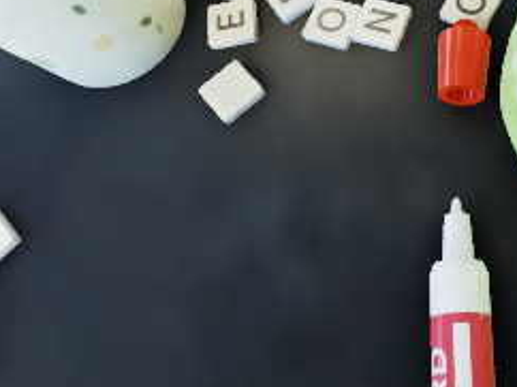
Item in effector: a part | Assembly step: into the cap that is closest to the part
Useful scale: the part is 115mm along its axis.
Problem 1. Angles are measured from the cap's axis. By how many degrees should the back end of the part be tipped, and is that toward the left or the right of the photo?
5°, toward the left.
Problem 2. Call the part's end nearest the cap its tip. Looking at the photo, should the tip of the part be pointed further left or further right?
It should be pointed further right.
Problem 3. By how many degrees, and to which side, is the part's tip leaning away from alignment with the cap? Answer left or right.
5 degrees, left
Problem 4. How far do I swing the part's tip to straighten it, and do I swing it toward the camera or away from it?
6°, toward the camera
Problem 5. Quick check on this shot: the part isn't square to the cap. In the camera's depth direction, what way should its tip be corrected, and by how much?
Toward the camera, 6°
